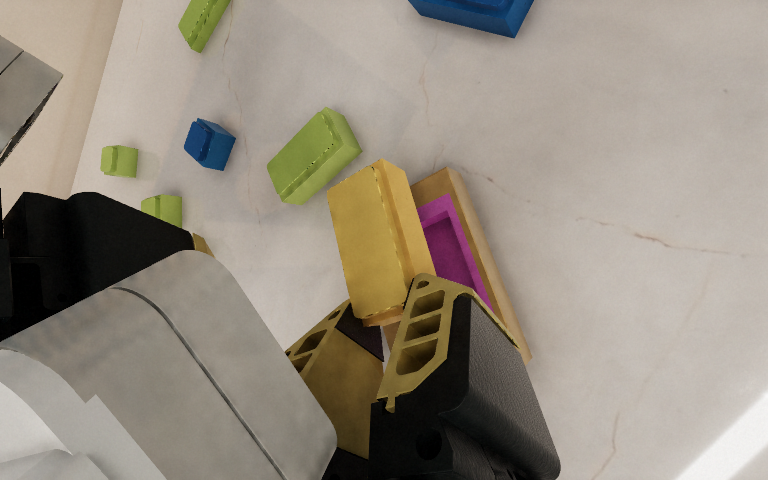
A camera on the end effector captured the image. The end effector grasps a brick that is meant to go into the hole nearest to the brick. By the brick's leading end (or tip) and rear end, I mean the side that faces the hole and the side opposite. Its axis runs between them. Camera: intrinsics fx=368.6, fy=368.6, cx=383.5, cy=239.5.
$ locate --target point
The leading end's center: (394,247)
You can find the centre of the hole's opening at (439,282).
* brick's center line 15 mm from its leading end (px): (375,243)
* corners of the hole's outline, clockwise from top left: (392,235), (447,210), (494,338), (431,355)
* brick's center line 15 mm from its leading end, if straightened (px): (376,246)
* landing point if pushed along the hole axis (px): (425,248)

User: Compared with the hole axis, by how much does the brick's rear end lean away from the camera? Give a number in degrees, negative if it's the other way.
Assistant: 0

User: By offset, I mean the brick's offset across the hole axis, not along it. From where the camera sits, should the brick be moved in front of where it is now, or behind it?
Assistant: in front

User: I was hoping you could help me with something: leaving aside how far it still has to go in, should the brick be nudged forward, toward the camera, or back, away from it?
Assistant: forward

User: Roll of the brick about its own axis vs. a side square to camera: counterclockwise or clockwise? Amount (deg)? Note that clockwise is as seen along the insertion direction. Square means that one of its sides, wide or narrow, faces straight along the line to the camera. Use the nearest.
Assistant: 32 degrees counterclockwise

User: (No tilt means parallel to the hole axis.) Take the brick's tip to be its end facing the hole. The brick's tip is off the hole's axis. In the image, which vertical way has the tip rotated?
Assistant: Down
